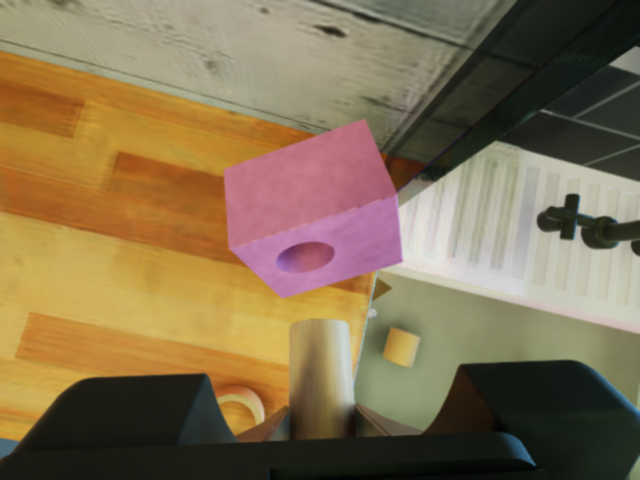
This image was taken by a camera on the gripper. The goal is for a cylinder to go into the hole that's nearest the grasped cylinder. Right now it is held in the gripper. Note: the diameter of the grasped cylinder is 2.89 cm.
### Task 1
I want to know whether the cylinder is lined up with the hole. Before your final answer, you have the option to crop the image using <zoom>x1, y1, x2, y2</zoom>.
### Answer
<zoom>140, 170, 450, 480</zoom>
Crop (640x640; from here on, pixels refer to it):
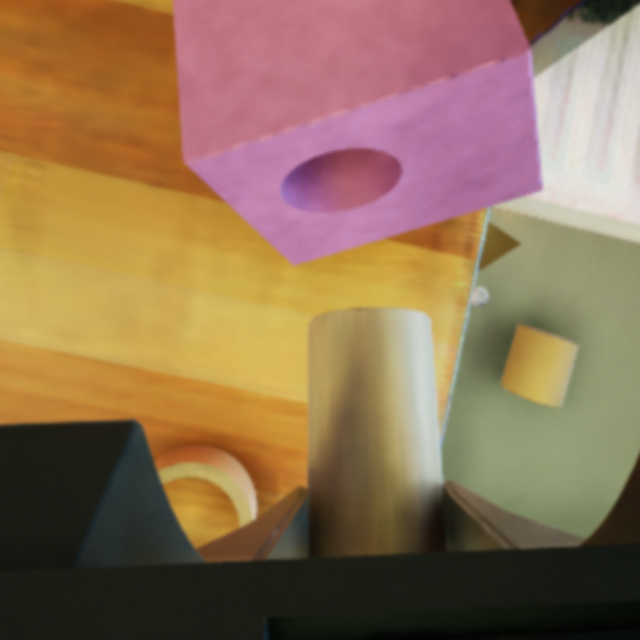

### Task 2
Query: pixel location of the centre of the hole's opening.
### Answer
[341, 182]

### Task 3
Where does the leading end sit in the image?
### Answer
[369, 319]

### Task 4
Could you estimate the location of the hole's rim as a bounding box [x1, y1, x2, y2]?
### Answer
[280, 148, 401, 212]

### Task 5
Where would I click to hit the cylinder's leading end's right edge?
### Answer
[430, 316]

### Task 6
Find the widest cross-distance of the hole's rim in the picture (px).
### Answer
123 px

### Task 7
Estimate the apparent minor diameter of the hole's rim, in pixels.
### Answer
60 px

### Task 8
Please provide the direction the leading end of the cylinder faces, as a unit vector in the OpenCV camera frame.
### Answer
[-0.04, -0.90, 0.44]

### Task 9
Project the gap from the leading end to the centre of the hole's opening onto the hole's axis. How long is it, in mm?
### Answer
31.2 mm

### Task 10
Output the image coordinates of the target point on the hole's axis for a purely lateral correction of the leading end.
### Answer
[367, 302]

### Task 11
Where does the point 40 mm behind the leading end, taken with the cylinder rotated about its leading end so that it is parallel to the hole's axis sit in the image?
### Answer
[408, 506]

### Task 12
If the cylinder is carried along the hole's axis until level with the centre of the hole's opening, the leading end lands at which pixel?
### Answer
[345, 204]

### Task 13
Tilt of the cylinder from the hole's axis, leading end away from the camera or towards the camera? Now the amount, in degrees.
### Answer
Towards, 6.0°

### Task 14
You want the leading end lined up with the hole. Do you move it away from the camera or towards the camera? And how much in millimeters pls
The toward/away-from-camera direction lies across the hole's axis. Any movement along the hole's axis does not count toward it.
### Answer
Towards, 11.9 mm

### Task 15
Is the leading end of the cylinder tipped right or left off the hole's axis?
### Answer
Right
